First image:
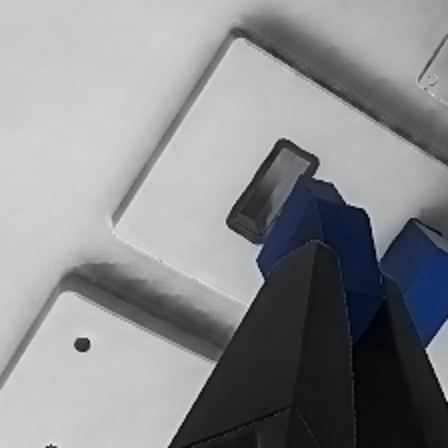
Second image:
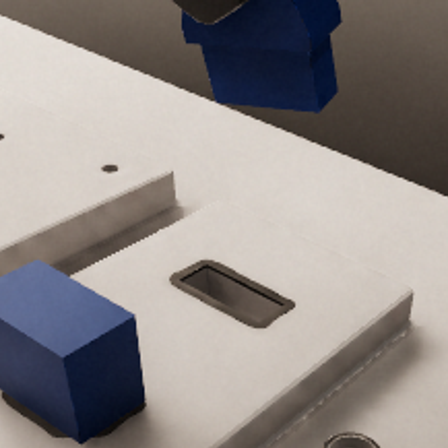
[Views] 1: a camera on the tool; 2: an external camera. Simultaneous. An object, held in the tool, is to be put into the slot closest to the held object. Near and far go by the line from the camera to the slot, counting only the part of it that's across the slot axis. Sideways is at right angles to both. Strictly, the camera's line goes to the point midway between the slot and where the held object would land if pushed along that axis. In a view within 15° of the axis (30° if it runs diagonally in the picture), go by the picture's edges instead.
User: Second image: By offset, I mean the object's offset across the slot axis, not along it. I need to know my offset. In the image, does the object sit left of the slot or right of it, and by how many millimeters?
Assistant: Right of it, 7.4 mm
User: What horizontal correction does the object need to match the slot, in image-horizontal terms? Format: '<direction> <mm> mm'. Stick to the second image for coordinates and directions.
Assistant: left 7.4 mm
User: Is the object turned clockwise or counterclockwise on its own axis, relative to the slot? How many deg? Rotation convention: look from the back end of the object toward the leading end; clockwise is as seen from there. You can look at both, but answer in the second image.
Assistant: Counterclockwise, 11.2 degrees
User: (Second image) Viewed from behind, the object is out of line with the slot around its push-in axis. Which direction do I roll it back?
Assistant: Clockwise
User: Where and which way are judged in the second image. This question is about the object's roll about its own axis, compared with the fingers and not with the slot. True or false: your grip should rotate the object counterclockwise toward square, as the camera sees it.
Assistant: False
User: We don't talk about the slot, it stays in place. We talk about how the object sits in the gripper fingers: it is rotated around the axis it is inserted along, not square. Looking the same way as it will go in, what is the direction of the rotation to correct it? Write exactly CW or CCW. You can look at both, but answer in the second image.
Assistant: CW
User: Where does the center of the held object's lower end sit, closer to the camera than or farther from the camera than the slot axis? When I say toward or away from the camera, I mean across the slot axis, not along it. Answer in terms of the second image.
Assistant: Farther
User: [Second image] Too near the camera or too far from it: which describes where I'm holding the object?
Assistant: Too far from it.
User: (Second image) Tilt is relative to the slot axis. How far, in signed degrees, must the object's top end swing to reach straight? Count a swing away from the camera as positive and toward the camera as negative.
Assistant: +3.3°
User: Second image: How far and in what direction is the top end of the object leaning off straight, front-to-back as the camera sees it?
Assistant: 3.3° toward the camera
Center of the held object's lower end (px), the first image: (294, 223)
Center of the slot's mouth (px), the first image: (272, 192)
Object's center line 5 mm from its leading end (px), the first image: (302, 239)
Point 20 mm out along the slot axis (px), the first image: (292, 227)
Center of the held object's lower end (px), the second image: (276, 97)
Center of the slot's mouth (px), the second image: (231, 292)
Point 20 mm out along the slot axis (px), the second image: (229, 191)
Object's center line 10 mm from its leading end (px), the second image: (262, 31)
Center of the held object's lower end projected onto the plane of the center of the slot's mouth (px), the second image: (271, 286)
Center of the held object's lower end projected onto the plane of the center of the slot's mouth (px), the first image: (257, 162)
